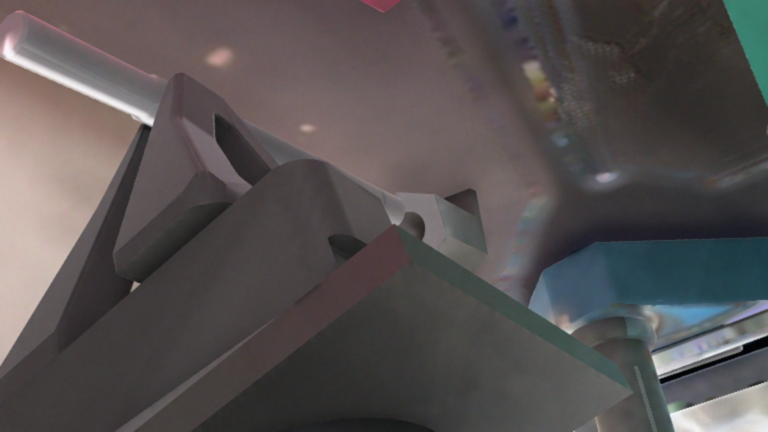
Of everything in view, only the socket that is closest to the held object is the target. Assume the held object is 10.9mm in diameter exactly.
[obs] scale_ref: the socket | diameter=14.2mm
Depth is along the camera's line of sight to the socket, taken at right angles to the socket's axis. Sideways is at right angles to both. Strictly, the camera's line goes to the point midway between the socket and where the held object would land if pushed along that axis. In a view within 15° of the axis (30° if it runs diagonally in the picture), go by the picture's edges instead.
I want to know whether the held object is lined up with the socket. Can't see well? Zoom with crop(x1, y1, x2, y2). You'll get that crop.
crop(340, 170, 490, 320)
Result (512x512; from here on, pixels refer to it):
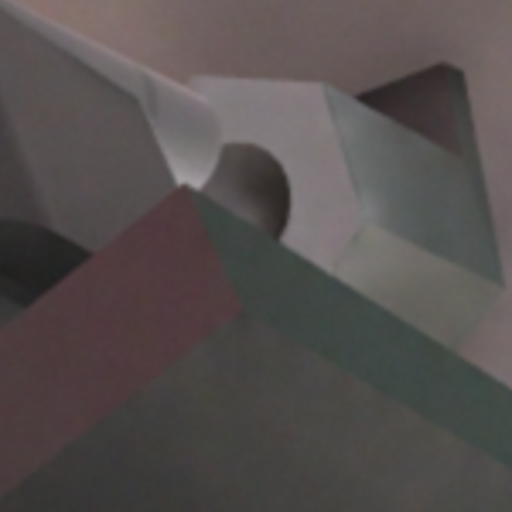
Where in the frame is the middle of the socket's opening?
(230,209)
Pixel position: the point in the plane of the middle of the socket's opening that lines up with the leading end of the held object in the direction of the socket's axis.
(300,206)
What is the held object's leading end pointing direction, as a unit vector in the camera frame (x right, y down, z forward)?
[0.53, 0.24, 0.81]
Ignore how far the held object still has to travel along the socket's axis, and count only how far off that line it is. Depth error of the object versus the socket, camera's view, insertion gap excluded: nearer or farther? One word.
nearer
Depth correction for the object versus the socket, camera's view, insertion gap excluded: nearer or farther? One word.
farther
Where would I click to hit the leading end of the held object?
(175,148)
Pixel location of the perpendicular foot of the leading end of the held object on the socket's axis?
(103,151)
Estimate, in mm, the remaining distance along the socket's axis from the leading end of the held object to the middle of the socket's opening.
24 mm
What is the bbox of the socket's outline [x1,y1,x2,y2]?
[171, 141, 291, 277]
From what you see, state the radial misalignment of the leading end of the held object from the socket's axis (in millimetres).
8
